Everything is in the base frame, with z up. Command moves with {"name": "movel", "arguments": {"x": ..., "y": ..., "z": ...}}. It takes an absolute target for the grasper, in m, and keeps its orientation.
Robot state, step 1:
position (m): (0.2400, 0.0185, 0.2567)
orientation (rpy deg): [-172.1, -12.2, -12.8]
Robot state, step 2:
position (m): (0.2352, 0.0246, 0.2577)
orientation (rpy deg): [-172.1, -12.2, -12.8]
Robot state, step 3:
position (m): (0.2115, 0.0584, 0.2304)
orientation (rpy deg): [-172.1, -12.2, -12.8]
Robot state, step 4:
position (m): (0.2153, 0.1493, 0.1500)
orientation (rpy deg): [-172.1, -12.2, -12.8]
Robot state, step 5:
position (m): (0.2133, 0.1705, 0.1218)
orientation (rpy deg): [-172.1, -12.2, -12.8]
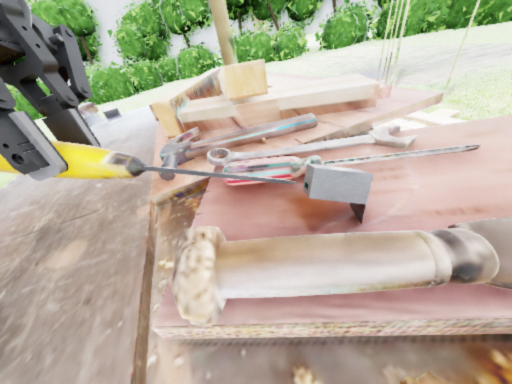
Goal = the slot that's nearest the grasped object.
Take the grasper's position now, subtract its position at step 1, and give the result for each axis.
(-0.0267, 0.1520, -0.1349)
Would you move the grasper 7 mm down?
{"name": "movel", "arguments": {"x": 0.2133, "y": 0.1705, "z": 0.1148}}
